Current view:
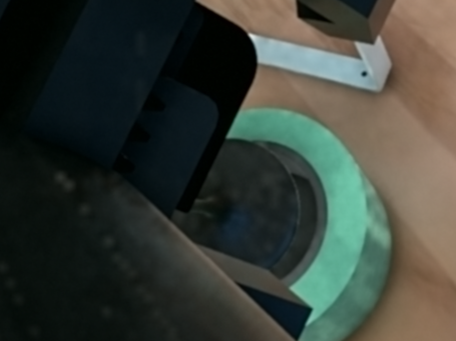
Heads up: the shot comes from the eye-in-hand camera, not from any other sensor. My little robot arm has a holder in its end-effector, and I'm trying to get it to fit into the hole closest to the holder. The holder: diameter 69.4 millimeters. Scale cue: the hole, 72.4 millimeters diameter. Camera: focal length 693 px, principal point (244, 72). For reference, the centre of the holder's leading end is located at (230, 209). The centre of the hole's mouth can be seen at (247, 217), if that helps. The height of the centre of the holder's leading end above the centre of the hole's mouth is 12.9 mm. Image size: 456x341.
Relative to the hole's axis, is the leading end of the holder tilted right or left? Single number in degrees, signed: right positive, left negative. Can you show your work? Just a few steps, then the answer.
Leading end at (230, 209)
30 mm back along its center line: (211, 207)
If it were straight, that would be at (205, 190)
The difference has a component of 5.5 px right
At about 2.04 px/mm, that's 5.5 / 2.04 = 2.7 mm
Its rear end leans asin(2.7 / 30) = 5° that way, so its leading end points left
Answer: -5
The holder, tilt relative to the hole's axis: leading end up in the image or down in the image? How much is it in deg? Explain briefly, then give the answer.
Leading end at (230, 209)
30 mm back along its center line: (211, 207)
If it were straight, that would be at (205, 190)
The difference has a component of 16.6 px down in the image
At about 2.14 px/mm, that's 16.6 / 2.14 = 7.8 mm
Its rear end leans asin(7.8 / 30) = 15° that way, so its leading end points up in the image
Answer: up, 15°
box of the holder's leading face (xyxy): [164, 139, 299, 282]
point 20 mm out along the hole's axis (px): (232, 206)
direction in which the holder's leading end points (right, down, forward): [0.27, 0.21, 0.94]
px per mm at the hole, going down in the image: 1.9
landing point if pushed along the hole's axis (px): (240, 216)
